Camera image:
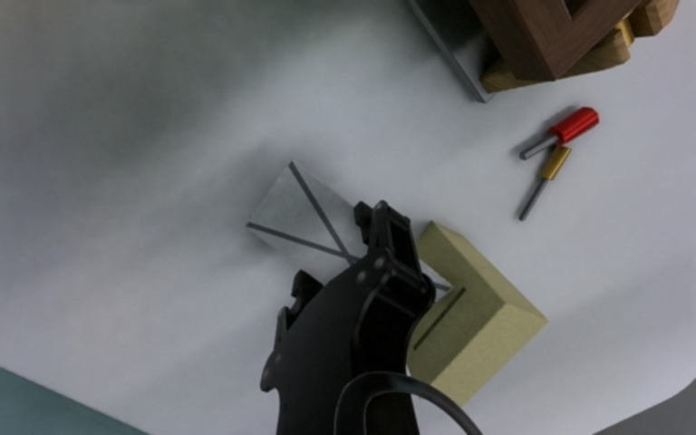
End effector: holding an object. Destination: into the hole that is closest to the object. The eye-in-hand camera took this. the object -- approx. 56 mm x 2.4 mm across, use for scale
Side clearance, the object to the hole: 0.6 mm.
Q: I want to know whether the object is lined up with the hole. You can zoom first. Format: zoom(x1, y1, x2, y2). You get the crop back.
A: zoom(190, 75, 550, 435)
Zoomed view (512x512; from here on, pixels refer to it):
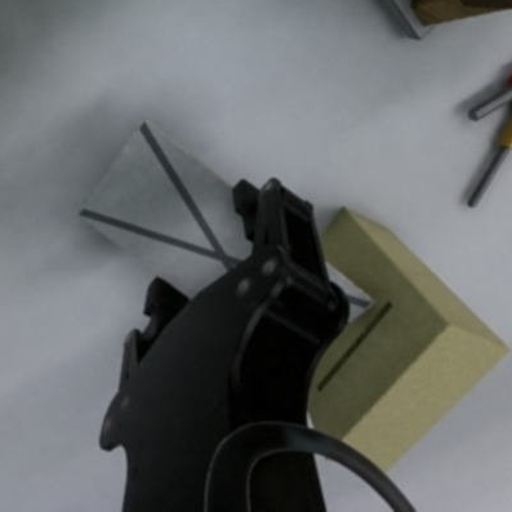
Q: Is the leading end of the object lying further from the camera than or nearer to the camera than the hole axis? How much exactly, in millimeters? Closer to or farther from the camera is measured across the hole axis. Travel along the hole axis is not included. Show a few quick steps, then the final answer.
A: Leading end at (330, 338), hole at (352, 348)
Gap along the axis ≈ 9.8 mm
Pushed straight in, it lands at (346, 343)
Its miss has a component of 7.4 px further from the camera
Scale that way ≈ 1.53 px/mm
Offset = 7.4 / 1.53 = 4.8 mm
Answer: 4.8 mm further
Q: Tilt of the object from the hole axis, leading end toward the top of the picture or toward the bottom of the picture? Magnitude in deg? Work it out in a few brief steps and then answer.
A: Leading end at (330, 338)
50 mm back along its center line: (246, 274)
If it were straight, that would be at (238, 306)
The difference has a component of 34.2 px toward the top of the picture
At about 2.33 px/mm, that's 34.2 / 2.33 = 14.7 mm
Its rear end leans asin(14.7 / 50) = 17° that way, so its leading end points toward the bottom of the picture
Answer: 17° down
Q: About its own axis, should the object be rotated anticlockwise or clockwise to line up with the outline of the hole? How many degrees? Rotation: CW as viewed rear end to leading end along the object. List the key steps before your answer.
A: Across its leading end, its midline runs from (289, 371) to (375, 301)
Matched to the hole, that would run from (289, 375) to (373, 298)
So it's rolled about 5° clockwise
Answer: 5° anticlockwise
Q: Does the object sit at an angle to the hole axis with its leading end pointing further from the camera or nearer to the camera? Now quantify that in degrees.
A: 9° nearer
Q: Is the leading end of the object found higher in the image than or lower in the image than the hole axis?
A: higher
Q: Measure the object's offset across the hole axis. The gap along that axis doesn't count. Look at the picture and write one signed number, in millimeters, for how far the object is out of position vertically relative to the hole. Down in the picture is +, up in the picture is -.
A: -1.0 mm
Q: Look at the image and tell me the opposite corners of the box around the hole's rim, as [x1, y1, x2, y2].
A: [316, 300, 392, 392]
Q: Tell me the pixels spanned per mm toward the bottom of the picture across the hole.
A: 2.2
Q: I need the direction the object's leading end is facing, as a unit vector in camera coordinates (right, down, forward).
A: [0.78, 0.61, 0.12]
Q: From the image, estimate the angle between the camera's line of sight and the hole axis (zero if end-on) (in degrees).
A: 48
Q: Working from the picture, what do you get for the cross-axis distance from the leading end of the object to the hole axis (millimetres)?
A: 4.9
